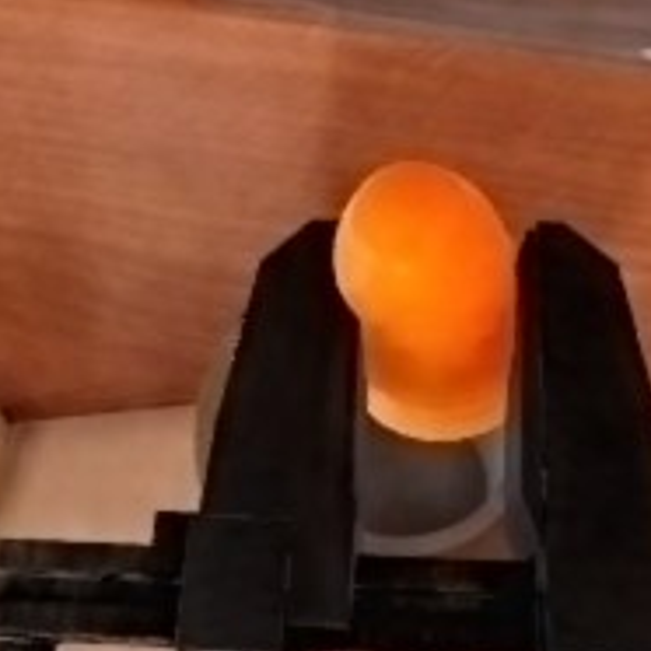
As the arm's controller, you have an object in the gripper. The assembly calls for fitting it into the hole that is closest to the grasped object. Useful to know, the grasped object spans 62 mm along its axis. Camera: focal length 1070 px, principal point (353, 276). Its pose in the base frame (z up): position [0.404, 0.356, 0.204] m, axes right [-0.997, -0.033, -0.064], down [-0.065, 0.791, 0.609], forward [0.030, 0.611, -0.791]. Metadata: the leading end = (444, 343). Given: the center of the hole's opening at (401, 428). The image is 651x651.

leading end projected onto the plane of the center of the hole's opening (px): (435, 389)
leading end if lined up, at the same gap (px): (406, 386)
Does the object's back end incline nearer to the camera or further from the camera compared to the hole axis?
nearer
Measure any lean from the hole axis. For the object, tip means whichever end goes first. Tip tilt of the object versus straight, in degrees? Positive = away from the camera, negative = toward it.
+9.0°
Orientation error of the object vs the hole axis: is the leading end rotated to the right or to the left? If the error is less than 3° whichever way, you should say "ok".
right
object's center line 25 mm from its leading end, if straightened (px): (459, 270)
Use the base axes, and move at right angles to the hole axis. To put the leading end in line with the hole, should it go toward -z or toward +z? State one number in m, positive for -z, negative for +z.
-0.007
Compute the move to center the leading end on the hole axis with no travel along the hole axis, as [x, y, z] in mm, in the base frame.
[5.5, 3.2, 6.6]
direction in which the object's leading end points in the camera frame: [0.16, 0.32, 0.93]
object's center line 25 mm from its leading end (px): (428, 294)
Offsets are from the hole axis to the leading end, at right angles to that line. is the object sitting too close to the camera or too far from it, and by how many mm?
too far from the camera, 8 mm
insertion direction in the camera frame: [0.00, 0.44, 0.90]
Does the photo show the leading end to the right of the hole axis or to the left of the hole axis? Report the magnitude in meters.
right, 0.005 m
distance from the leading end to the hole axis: 0.009 m
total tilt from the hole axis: 12.0°
